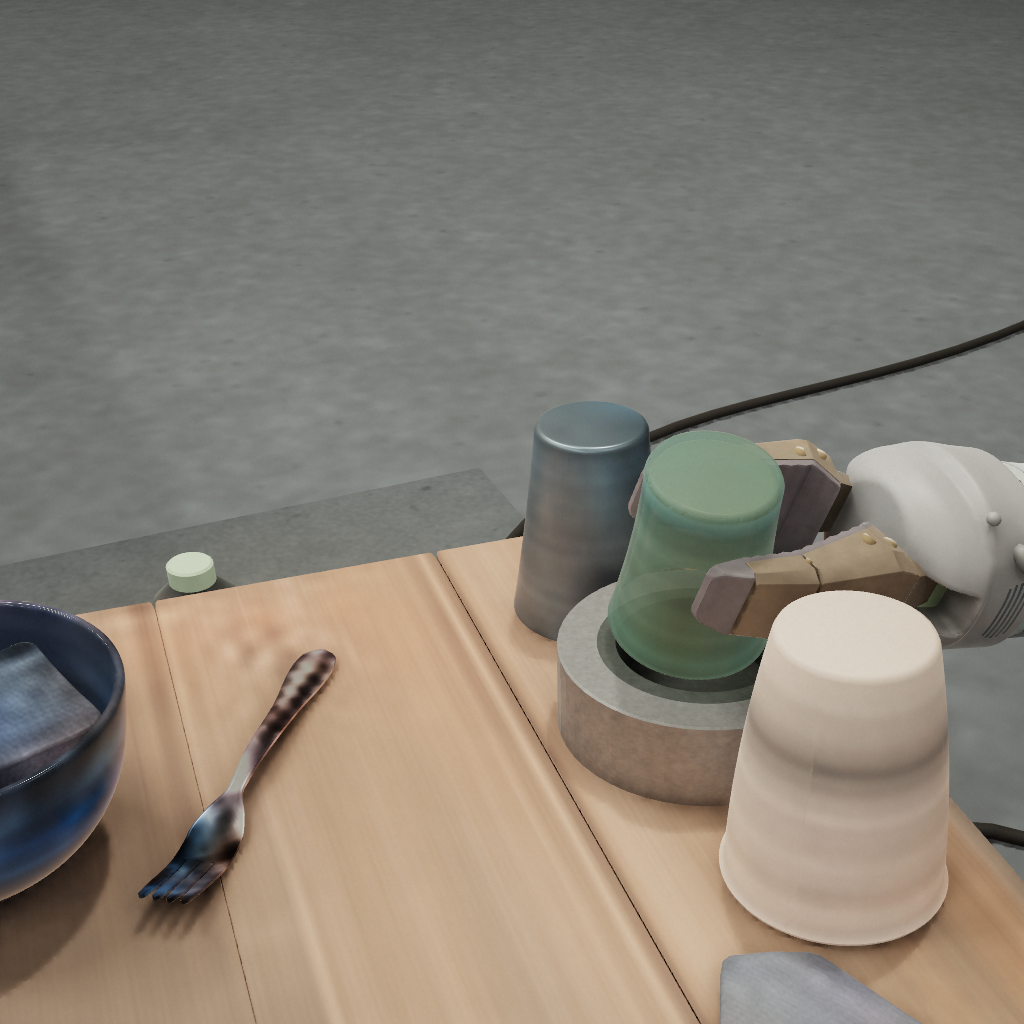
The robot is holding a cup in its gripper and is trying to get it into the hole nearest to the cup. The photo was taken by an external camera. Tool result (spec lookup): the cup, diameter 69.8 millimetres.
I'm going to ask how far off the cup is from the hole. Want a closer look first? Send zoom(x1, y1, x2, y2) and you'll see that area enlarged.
zoom(420, 330, 900, 810)
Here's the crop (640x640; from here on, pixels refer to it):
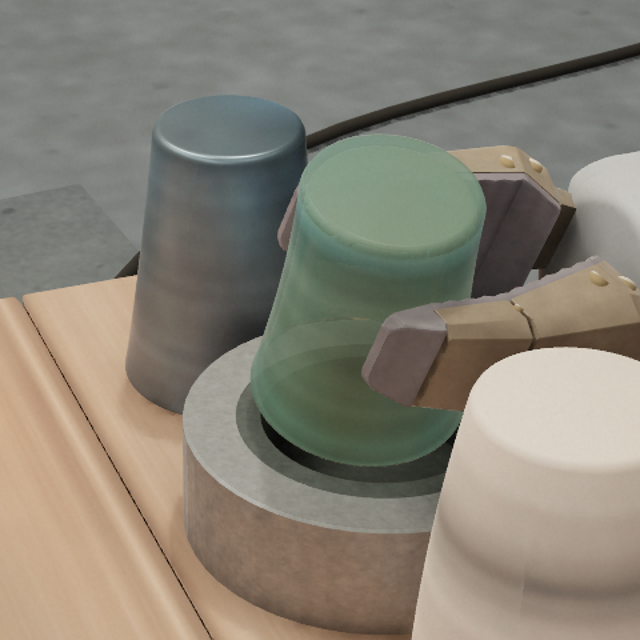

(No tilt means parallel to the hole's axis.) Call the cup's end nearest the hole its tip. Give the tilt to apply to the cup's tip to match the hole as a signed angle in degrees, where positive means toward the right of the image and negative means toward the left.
+6°

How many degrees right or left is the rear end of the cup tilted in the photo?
6° right.

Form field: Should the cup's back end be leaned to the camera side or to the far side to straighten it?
The back end should be leaned 12° to the far side.

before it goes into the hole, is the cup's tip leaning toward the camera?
no

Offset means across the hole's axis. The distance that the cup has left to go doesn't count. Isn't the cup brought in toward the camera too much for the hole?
No

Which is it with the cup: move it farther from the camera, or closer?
Move it closer to the camera, 2 mm.

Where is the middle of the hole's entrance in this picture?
(374, 417)

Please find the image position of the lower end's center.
(357, 388)

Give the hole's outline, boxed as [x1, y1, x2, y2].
[261, 356, 488, 482]

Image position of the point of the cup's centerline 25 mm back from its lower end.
(367, 332)

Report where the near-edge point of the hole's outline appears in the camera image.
(371, 482)

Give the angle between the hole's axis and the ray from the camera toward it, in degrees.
57 deg

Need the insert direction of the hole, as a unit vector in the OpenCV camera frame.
[0.02, 0.87, 0.48]

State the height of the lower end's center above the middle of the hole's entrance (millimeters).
9 mm

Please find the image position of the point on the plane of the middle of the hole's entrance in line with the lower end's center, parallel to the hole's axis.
(356, 412)
